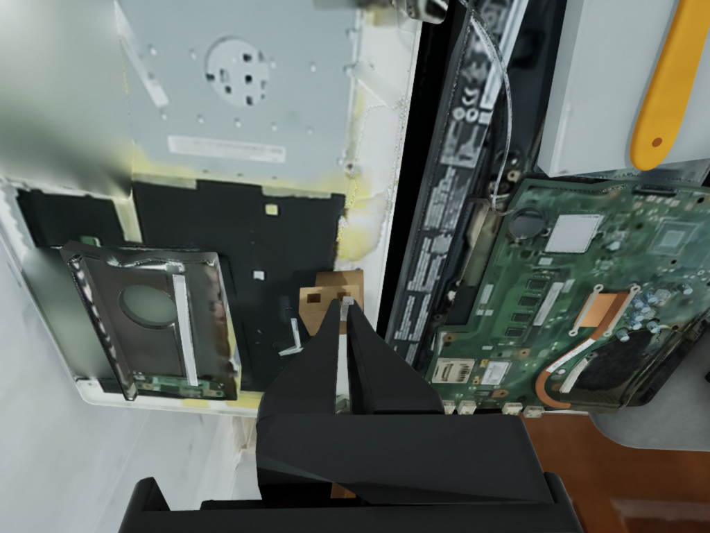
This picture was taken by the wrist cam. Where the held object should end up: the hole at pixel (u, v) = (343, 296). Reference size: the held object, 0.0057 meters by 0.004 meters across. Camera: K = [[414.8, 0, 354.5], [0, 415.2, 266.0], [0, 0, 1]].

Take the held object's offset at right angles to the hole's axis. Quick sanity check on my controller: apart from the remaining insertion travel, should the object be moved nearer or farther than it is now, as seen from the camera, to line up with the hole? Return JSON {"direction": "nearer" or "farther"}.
{"direction": "farther"}
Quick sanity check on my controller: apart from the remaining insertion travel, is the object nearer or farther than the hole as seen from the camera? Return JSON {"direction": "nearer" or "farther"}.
{"direction": "nearer"}
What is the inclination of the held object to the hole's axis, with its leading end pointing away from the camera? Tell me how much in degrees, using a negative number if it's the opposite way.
6.8
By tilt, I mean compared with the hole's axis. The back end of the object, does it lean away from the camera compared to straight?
No
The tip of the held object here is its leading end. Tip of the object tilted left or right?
Left
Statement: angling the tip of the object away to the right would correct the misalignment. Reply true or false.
true
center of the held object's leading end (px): (346, 316)
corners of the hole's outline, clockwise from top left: (337, 292), (350, 291), (350, 301), (336, 301)
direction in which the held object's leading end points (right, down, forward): [-0.07, 0.43, 0.90]
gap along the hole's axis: 5.6 mm
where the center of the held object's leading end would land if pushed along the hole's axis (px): (347, 321)
